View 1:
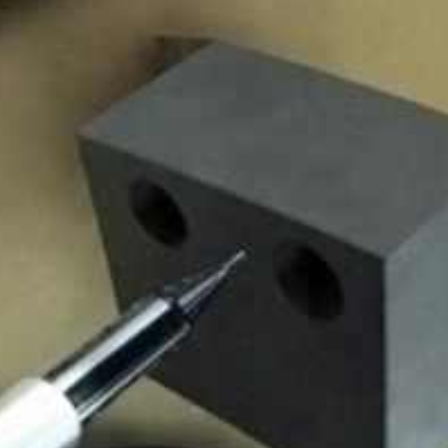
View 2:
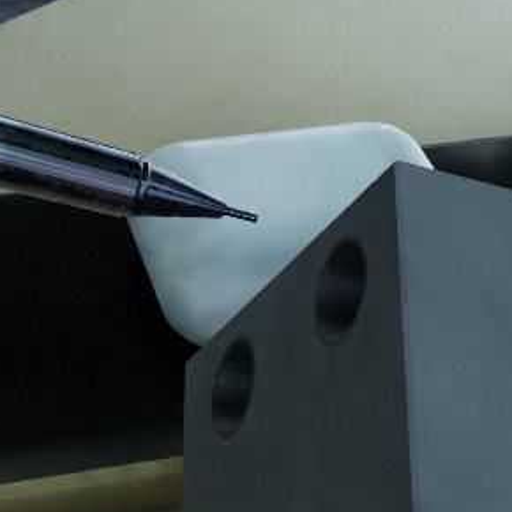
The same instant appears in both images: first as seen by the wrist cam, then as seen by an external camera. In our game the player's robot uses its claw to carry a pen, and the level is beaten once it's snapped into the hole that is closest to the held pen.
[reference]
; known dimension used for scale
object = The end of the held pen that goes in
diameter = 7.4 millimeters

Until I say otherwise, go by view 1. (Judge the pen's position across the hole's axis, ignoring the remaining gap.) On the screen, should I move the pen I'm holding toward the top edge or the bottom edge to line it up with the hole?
bottom

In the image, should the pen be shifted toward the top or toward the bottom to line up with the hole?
Toward the bottom

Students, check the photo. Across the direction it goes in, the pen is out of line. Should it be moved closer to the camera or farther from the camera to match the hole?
Farther

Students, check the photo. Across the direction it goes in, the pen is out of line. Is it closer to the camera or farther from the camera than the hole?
Closer

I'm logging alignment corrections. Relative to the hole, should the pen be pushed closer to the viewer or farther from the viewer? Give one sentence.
It should be pushed farther from the viewer.
